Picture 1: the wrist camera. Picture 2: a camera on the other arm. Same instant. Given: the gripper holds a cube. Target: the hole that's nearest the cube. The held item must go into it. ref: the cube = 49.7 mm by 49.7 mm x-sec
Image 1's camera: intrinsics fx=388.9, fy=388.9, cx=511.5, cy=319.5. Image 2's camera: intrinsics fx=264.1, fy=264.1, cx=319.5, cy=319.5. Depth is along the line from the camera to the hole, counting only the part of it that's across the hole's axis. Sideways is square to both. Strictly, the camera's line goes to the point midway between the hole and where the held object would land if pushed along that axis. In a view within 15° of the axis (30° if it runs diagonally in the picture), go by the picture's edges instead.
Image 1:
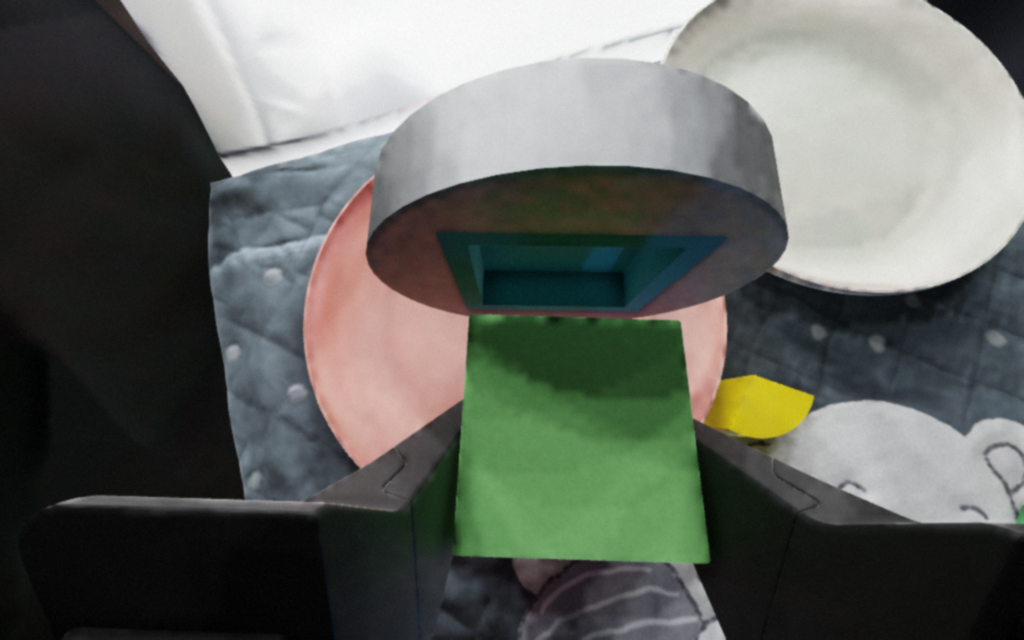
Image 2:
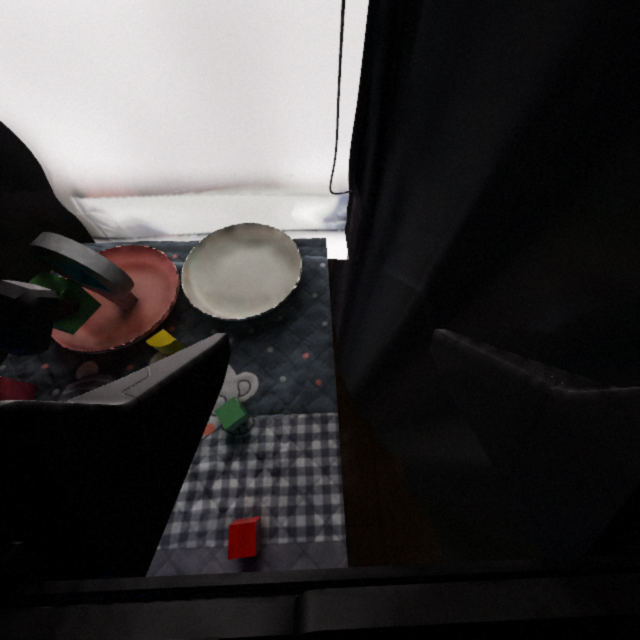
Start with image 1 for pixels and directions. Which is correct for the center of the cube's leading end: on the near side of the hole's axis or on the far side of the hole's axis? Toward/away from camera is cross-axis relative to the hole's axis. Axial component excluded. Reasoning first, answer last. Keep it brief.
Image 1: leading end at [561, 345], hole at [562, 282]
Image 2: leading end at [73, 288], hole at [80, 276]
Let g be the gap along the axis, d the offset away from image 1's camera, and s the offset to the right in image 1
s ≈ -0.7 mm
In image 1 it looks 18.3 mm out along the axis: 0.95 g + 0.33 d = 18.3
In image 2 it looks 3.3 mm across the axis (right is positive): 0.86 d + 0.51 s = 3.3
Solving: g = 17.8 mm, d = 4.3 mm
Final answer: far side

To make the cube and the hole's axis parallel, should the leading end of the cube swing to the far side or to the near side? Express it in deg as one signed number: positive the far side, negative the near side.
-6

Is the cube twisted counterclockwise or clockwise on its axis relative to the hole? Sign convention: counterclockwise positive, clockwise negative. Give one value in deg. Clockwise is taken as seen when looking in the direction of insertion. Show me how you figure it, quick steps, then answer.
Across its leading end, its midline runs from [476, 342] to [646, 348]
Matched to the hole, that would run from [477, 342] to [646, 347]
So it's rolled about 0°
Final answer: 0

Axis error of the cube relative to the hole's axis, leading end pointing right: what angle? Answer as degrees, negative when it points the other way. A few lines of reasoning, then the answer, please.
Leading end at [561, 345]
30 mm back along its center line: [563, 453]
If it were straight, that would be at [563, 452]
The difference has a component of 0.0 px left
At about 3.72 px/mm, that's 0.0 / 3.72 = 0.0 mm
Its rear end leans asin(0.0 / 30) = 0° that way
Final answer: 0

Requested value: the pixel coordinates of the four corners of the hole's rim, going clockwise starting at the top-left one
[467, 244], [687, 248], [624, 307], [482, 304]

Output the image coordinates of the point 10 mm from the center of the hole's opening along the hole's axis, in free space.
[563, 315]

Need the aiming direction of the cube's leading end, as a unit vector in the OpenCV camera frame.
[0.03, -0.94, 0.34]

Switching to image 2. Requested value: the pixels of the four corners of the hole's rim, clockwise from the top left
[46, 258], [80, 268], [110, 291], [79, 282]

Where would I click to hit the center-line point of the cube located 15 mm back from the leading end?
[64, 297]

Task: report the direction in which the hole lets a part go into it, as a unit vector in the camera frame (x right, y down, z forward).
[0.29, -0.85, 0.43]

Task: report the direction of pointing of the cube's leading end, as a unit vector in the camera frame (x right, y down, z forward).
[0.30, -0.80, 0.52]

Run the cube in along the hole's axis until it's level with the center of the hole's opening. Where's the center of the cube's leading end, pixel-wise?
[82, 277]

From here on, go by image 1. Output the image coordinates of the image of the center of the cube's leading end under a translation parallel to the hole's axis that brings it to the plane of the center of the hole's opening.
[560, 287]

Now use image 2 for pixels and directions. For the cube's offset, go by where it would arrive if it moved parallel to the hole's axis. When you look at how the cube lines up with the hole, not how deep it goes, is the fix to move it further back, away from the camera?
No

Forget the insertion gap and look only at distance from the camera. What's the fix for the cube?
Move it toward the camera.
